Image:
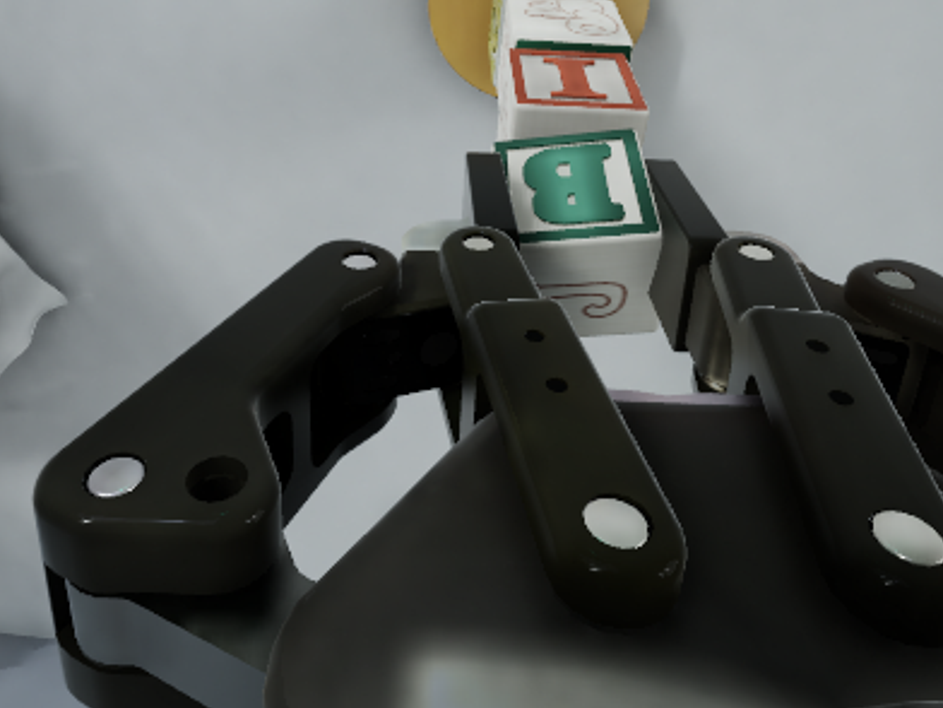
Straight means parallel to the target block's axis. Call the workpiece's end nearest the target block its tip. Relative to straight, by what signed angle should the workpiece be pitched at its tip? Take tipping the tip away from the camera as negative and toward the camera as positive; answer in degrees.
-9°
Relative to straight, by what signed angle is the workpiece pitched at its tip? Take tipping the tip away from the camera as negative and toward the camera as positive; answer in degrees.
+9°
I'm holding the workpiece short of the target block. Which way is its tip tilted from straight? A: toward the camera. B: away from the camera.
A
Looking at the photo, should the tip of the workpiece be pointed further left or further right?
It should be pointed further left.
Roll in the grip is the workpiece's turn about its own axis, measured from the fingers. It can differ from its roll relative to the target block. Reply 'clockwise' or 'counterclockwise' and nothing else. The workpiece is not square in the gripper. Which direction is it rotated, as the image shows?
counterclockwise
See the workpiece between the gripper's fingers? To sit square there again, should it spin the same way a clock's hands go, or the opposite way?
It should spin the same way as a clock's hands, by 10°.
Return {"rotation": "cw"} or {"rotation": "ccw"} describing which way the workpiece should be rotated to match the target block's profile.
{"rotation": "cw"}
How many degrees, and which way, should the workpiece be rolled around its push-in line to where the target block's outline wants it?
11° clockwise.
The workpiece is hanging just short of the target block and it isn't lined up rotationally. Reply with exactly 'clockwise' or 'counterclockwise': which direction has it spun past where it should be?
counterclockwise
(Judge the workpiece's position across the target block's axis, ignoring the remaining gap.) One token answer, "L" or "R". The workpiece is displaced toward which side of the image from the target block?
L
